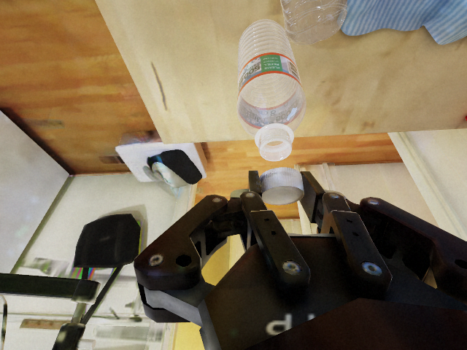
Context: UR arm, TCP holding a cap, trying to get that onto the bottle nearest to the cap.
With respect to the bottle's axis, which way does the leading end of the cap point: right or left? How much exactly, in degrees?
0°
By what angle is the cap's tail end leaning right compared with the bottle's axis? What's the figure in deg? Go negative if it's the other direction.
0
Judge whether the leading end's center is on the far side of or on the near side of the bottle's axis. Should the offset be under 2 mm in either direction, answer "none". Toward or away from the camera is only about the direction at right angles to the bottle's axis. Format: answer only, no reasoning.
none
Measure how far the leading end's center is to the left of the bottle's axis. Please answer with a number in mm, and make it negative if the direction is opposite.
-0.9
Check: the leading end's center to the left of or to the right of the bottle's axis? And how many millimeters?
Right, 0.9 mm
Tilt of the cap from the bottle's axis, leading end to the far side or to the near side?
Near side
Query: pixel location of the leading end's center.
(279,178)
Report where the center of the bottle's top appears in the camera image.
(275,151)
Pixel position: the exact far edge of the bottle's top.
(276,161)
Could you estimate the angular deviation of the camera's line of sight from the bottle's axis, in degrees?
47°
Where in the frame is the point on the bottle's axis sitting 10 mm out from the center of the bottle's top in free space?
(276,160)
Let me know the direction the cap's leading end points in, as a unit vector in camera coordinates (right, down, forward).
[0.01, -0.84, 0.54]
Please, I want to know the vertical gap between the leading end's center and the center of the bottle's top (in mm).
26.9 mm
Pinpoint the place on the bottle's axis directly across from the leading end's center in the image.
(278,178)
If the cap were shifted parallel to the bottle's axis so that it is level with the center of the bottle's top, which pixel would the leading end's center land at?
(276,151)
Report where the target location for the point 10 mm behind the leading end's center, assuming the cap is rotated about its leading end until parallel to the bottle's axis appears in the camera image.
(281,190)
